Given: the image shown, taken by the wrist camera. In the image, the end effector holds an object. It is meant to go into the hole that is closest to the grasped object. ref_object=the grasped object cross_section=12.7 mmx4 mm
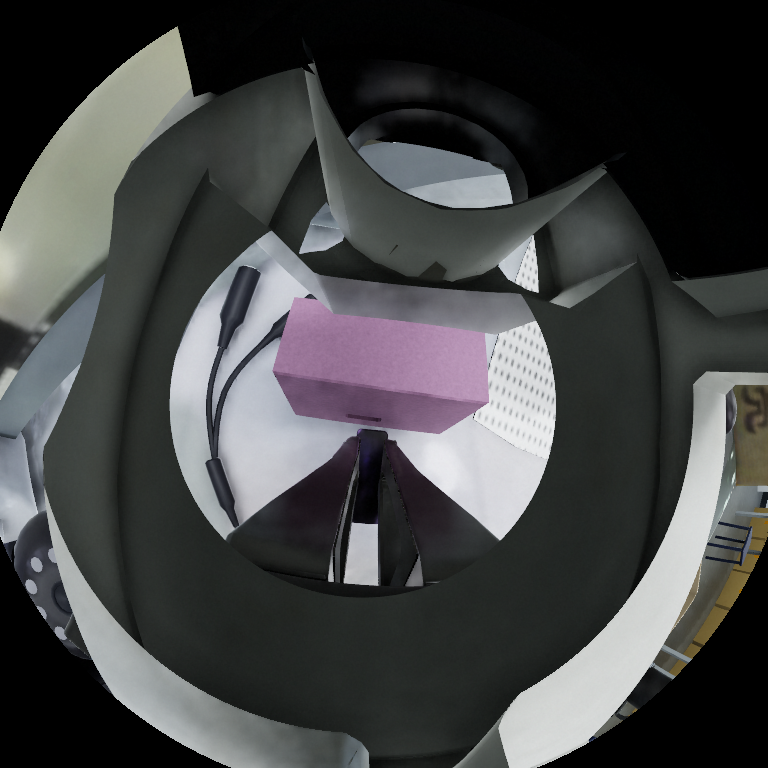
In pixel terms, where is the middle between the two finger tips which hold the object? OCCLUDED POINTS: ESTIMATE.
(370, 450)

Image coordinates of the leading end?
(372, 429)

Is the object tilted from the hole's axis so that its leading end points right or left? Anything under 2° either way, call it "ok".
ok

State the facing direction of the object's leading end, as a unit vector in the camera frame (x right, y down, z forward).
[0.09, -0.97, 0.22]

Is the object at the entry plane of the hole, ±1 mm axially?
No

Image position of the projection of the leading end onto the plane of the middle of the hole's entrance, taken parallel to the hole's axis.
(373, 420)

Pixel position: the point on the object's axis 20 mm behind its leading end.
(368, 478)

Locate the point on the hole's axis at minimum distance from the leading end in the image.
(362, 427)

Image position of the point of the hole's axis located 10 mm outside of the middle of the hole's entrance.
(360, 442)

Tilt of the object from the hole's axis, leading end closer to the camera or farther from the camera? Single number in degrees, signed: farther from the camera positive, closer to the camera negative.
-9

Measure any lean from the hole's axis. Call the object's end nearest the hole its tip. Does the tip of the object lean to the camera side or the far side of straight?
It leans to the camera side, by 9°.

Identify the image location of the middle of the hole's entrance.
(363, 417)

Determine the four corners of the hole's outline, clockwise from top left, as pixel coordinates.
(345, 413), (382, 418), (380, 422), (345, 417)

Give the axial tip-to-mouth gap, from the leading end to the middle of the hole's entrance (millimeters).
4.0

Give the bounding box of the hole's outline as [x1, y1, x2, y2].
[345, 413, 382, 422]
